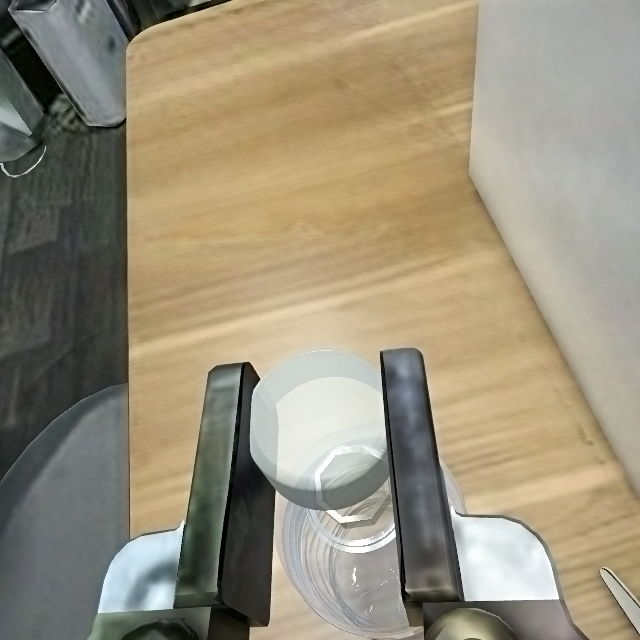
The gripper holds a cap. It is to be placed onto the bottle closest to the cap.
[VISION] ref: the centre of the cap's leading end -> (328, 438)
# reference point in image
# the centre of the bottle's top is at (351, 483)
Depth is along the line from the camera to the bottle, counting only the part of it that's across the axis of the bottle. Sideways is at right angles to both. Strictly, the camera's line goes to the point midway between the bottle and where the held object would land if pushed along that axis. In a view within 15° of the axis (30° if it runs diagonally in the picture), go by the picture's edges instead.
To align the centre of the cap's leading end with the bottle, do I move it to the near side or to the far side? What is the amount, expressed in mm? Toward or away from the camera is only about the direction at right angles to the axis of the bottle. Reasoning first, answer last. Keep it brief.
Bottom at (328, 438), bottle at (351, 483)
Gap along the axis ≈ 49.1 mm
Pushed straight on, it lands at (361, 503)
Its miss has a component of 22.7 px to the near side
Scale that way ≈ 3.94 px/mm
Offset = 22.7 / 3.94 = 5.8 mm
Answer: 5.8 mm to the far side

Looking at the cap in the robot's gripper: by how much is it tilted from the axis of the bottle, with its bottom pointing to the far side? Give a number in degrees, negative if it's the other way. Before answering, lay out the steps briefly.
Bottom at (328, 438)
10 mm back along its center line: (318, 413)
If it were straight, that would be at (318, 417)
The difference has a component of 4.2 px to the far side
At about 5.67 px/mm, that's 4.2 / 5.67 = 0.7 mm
Its tail end leans asin(0.7 / 10) = 4° that way, so its bottom points to the near side
Answer: -4

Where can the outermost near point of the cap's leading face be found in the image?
(360, 502)

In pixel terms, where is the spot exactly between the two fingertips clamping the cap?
(322, 379)

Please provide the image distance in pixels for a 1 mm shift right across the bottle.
3.9

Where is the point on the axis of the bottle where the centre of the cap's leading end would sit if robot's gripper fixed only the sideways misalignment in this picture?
(315, 412)

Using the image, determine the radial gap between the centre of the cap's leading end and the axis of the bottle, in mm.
5.8
